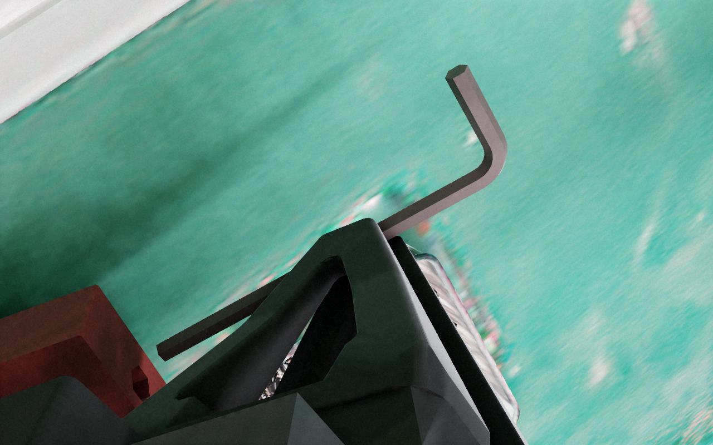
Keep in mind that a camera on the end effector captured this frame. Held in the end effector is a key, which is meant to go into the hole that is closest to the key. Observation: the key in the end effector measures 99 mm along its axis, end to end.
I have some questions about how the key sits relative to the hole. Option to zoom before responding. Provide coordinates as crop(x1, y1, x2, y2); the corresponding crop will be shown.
crop(40, 215, 270, 445)
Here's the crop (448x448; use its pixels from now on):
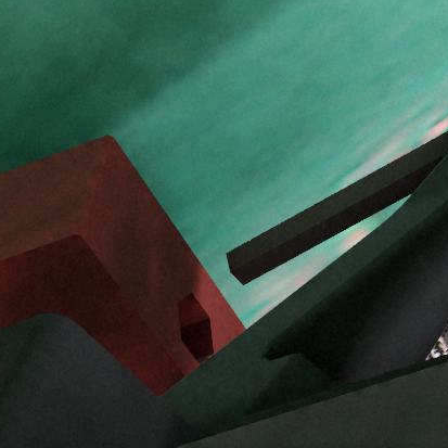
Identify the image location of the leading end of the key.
(238, 266)
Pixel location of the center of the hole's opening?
(195, 328)
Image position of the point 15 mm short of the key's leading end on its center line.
(334, 213)
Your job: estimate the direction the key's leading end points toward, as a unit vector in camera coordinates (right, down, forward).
[-0.86, 0.48, 0.18]
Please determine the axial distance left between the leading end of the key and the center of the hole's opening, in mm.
7.0
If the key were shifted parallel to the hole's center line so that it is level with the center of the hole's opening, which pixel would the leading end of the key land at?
(189, 284)
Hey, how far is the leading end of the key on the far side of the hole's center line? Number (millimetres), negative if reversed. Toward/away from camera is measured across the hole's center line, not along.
+2.1
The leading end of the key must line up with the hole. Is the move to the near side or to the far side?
Near side
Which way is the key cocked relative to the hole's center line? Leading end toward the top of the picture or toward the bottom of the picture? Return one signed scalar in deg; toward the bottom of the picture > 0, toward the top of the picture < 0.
+8.7
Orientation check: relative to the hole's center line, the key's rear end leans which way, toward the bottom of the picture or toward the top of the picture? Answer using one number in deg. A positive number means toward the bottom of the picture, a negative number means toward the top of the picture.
-8.7
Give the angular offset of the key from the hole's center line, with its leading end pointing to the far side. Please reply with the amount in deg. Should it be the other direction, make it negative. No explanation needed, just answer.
+5.6
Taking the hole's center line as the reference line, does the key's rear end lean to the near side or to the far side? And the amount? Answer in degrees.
5.6° to the near side
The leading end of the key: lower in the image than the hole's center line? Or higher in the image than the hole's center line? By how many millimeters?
5.6 mm higher
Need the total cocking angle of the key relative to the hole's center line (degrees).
10.4
